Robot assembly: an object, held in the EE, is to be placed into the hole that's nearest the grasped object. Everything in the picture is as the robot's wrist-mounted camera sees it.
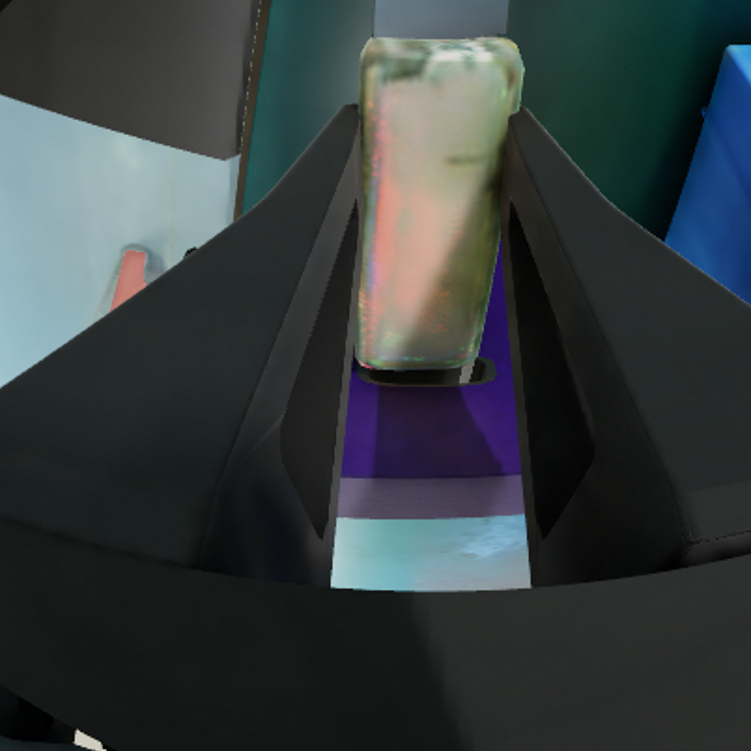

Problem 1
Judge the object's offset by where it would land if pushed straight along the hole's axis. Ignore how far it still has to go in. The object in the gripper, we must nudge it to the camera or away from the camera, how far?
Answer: Away from the camera, 1.8 mm.
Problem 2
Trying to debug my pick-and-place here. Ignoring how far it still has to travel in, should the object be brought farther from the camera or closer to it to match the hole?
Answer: Farther
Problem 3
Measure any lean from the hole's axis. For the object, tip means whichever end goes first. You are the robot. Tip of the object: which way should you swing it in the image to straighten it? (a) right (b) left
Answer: b
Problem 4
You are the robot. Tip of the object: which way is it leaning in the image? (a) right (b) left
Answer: a
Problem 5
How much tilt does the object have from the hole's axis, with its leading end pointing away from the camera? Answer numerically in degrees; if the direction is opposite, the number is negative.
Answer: -1
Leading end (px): x=415, y=360
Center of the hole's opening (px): x=427, y=370
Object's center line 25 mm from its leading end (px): x=421, y=286
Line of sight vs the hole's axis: 32 degrees
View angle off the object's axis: 34 degrees
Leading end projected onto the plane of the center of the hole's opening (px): x=413, y=375
